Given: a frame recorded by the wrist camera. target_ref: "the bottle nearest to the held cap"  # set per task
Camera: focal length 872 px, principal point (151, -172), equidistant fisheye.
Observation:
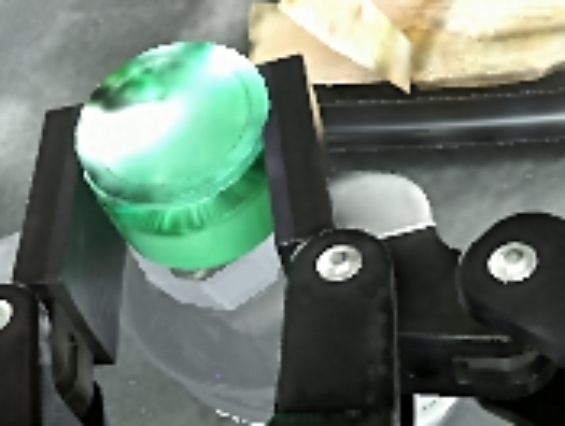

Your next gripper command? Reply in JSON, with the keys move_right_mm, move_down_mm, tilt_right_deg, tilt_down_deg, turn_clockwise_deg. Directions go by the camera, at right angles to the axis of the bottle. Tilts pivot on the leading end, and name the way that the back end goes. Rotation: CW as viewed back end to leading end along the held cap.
{"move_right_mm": -4.4, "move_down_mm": 2.7, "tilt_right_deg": -2, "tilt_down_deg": 12, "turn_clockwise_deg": 0}
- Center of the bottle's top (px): (193, 221)
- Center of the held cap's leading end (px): (203, 188)
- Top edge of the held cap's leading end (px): (206, 114)
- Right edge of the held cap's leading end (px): (297, 175)
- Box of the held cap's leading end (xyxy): [114, 113, 296, 270]
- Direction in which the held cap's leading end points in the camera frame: [0.31, 0.80, 0.51]
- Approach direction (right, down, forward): [0.35, 0.66, 0.66]
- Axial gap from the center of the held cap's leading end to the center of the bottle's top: 7.9 mm
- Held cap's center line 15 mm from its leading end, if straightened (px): (172, 154)
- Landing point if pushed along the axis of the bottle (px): (218, 203)
